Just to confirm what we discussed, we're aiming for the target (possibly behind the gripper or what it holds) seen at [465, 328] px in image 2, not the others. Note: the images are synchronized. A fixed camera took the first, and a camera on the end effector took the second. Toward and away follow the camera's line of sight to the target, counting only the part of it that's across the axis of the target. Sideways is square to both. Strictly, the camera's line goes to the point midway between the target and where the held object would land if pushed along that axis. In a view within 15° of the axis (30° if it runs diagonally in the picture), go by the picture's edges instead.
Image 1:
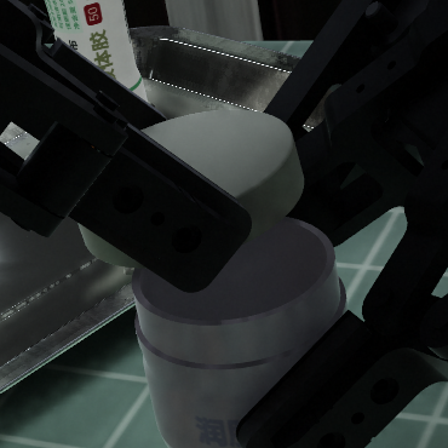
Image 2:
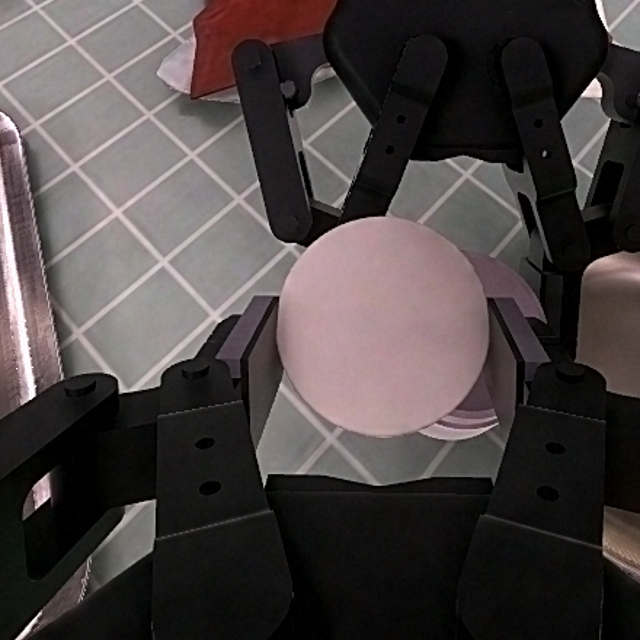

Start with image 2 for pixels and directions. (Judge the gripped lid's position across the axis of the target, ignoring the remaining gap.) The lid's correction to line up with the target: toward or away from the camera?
Away

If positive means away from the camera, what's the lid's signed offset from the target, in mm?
-11 mm

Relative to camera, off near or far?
Near

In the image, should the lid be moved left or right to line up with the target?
Right

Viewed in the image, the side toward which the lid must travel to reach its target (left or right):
Right

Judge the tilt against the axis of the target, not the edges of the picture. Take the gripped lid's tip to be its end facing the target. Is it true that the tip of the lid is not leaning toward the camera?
Yes
